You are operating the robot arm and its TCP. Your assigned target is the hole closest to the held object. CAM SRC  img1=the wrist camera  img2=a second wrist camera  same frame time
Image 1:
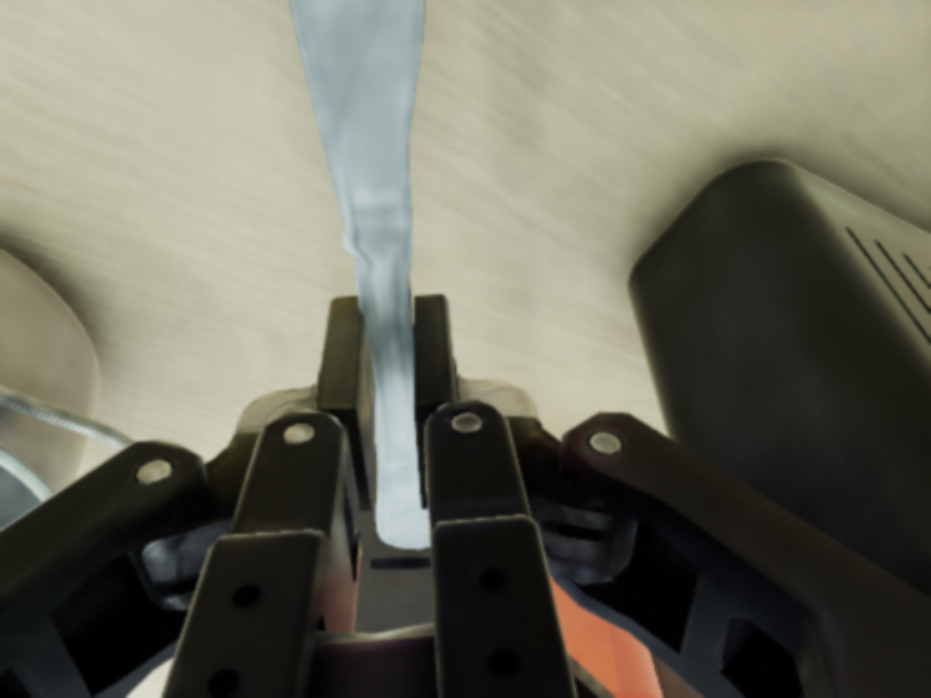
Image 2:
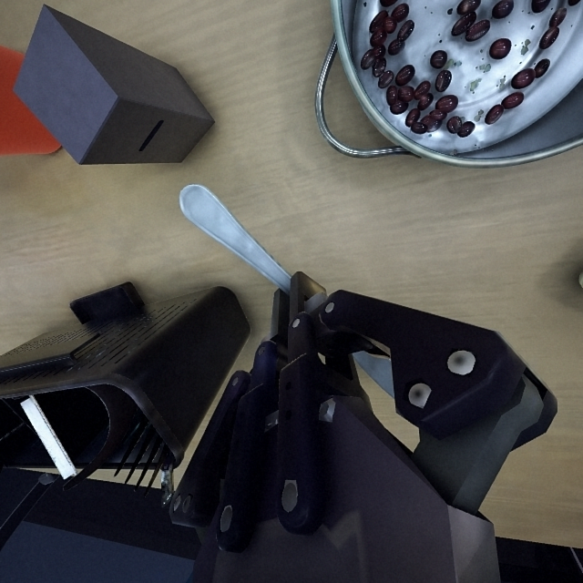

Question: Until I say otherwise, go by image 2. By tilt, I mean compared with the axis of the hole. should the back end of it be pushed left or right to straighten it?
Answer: left
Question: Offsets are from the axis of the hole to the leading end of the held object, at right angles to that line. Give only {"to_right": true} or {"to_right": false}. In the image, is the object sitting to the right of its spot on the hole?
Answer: {"to_right": false}
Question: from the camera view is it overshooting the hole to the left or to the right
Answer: to the left
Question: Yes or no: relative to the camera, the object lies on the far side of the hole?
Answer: No
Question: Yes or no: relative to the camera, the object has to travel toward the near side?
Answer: No
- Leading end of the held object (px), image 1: (418, 545)
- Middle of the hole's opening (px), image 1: (403, 563)
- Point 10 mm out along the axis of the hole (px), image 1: (406, 549)
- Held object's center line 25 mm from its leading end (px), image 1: (412, 497)
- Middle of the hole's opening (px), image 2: (150, 136)
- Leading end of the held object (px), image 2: (182, 190)
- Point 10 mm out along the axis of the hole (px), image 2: (165, 153)
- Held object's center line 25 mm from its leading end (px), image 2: (221, 225)
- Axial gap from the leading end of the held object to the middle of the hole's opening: 30 mm
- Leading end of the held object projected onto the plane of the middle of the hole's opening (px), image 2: (138, 136)
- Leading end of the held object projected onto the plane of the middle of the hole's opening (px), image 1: (407, 587)
